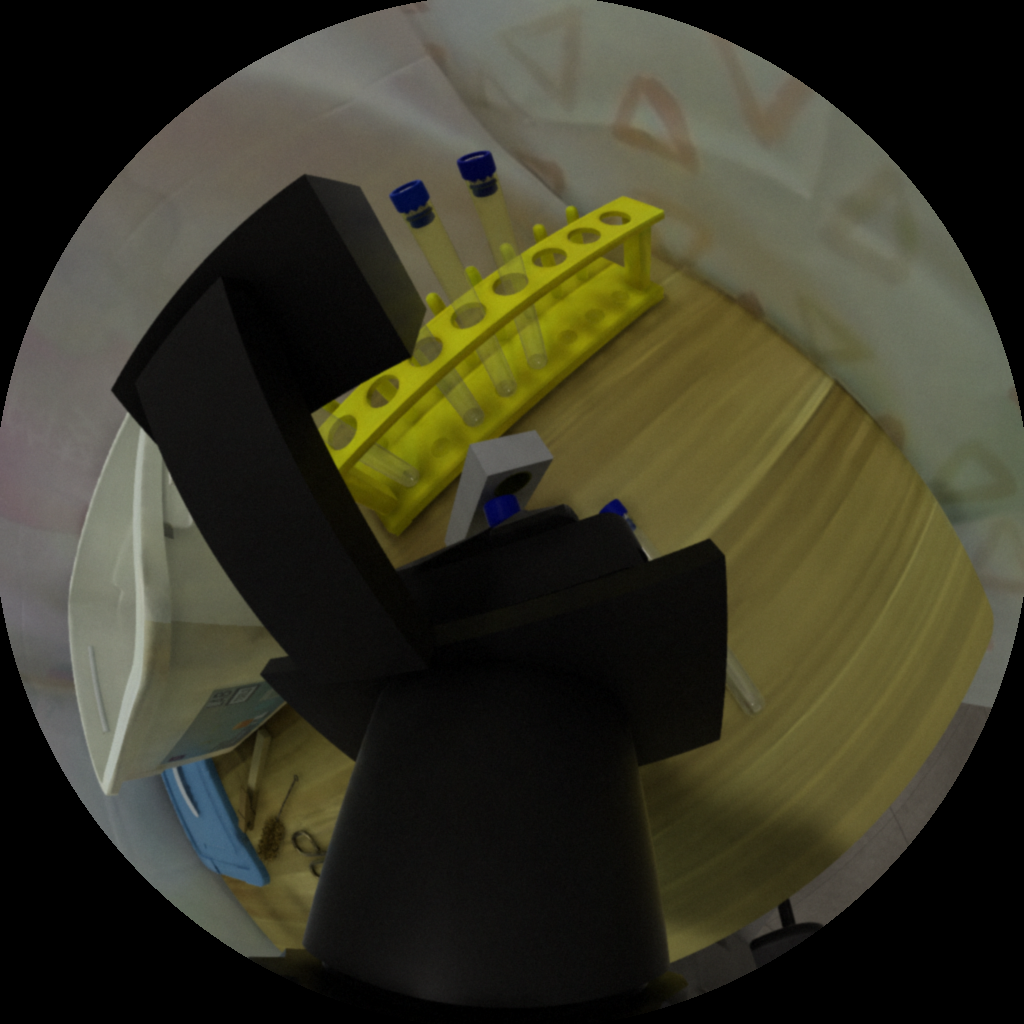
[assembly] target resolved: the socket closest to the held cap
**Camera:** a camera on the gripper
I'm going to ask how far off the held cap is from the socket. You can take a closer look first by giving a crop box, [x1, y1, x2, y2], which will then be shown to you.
[450, 450, 550, 550]
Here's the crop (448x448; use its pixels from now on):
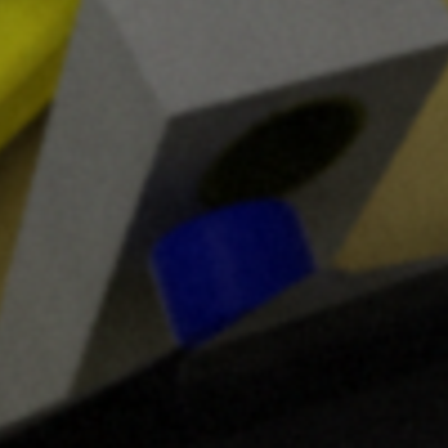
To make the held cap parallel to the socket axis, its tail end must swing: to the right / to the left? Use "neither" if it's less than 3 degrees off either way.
right
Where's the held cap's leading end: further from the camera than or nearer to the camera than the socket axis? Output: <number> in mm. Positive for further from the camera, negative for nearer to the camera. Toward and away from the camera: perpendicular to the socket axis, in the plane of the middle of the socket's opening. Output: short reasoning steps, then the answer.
Leading end at (222, 231), socket at (283, 155)
Gap along the axis ≈ 2.8 mm
Pushed straight in, it lands at (210, 208)
Its miss has a component of 10.2 px further from the camera
Scale that way ≈ 4.04 px/mm
Offset = 10.2 / 4.04 = 2.5 mm
So: 2.5
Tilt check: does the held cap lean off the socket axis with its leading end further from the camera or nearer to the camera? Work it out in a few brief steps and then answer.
If it were straight, the held cap would be seen about 67° from end-on
It's seen about 74° from end-on
Its tail end leans 74 - 67 = 7° further from the camera, so its leading end points nearer to the camera
So: nearer
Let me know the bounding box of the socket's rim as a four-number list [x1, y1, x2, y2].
[207, 101, 357, 206]
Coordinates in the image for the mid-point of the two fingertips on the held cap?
(277, 367)
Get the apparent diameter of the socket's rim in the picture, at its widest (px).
170
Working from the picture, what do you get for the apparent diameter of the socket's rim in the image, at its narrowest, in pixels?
70
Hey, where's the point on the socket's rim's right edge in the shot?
(357, 113)
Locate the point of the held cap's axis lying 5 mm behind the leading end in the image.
(237, 276)
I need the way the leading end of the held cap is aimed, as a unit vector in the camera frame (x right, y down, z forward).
[-0.32, -0.92, 0.24]
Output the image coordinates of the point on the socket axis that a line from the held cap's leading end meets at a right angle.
(296, 177)
